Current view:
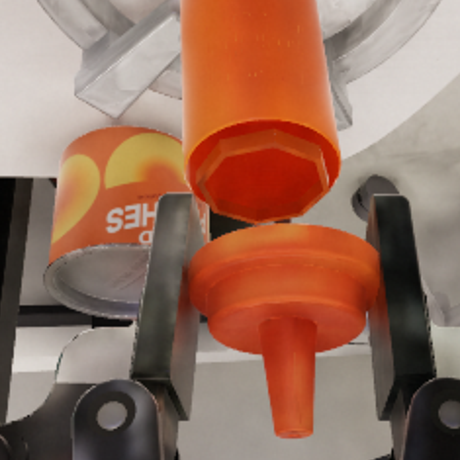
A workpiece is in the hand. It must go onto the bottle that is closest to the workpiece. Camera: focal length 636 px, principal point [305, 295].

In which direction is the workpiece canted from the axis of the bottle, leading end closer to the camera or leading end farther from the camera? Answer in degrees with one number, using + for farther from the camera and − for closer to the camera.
-3
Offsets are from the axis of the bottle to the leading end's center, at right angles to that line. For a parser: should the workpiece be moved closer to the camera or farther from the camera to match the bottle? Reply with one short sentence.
It should be moved farther from the camera.
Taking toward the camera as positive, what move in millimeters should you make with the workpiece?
-12.6 mm
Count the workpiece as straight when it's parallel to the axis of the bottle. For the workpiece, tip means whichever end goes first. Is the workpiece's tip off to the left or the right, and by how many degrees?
The right, 3°
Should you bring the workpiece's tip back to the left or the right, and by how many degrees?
The left, 3°
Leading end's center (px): [285, 270]
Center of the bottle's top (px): [264, 187]
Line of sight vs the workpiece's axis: 64°
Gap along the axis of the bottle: 28.3 mm
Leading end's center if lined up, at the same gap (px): [272, 301]
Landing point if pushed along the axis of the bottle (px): [276, 149]
